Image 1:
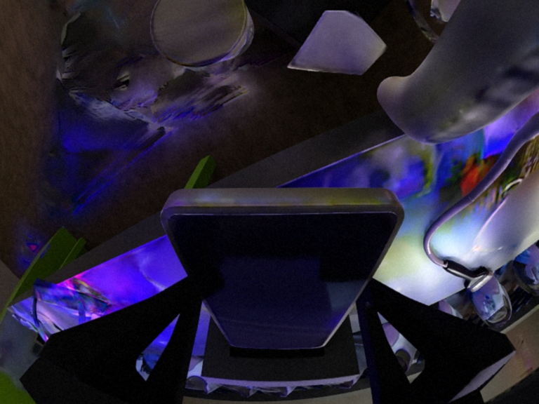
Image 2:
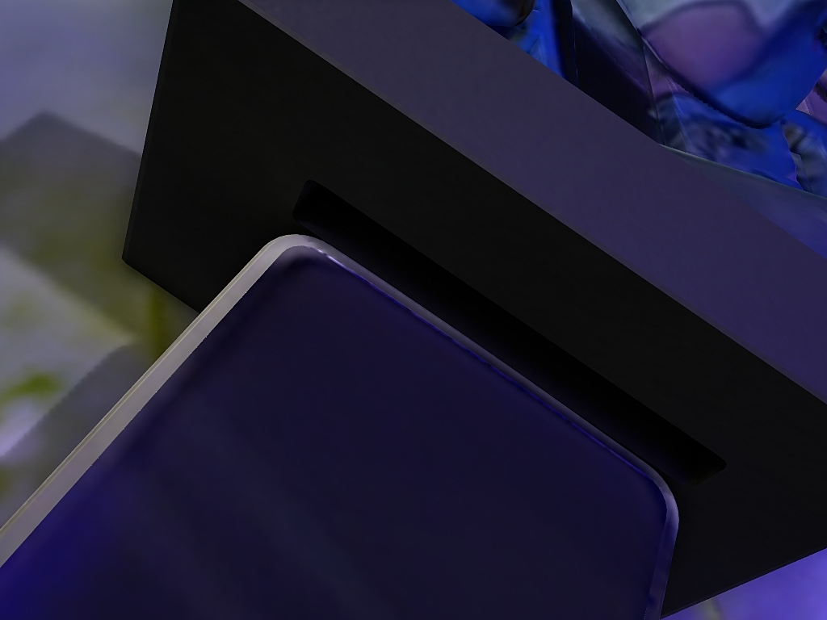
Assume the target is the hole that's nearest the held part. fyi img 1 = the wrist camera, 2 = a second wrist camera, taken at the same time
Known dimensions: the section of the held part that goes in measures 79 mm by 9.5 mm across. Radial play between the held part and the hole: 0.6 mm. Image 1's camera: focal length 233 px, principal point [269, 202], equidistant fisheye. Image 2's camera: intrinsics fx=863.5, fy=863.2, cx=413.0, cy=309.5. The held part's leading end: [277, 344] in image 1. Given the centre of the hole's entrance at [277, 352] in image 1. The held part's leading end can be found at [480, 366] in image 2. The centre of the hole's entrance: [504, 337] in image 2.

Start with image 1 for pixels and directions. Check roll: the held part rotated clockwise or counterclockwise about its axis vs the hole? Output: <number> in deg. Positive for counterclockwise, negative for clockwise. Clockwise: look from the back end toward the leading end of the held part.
-1
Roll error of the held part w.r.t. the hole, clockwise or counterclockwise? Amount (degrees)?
1° clockwise
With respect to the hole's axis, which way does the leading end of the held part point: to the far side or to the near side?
Far side
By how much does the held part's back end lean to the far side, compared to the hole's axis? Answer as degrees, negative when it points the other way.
-5
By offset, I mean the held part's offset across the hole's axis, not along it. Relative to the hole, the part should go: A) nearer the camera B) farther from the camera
A
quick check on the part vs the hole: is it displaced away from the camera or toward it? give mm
away from the camera, 7.4 mm
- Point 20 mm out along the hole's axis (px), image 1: [277, 345]
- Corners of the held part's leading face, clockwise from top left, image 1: [236, 337], [317, 338], [318, 348], [235, 347]
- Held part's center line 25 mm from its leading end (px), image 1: [277, 336]
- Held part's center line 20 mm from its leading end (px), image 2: [436, 452]
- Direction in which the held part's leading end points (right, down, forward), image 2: [0.38, -0.60, 0.71]
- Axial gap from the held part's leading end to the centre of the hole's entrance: 0.18 cm
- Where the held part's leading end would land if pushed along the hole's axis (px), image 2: [484, 359]
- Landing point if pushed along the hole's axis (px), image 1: [277, 344]
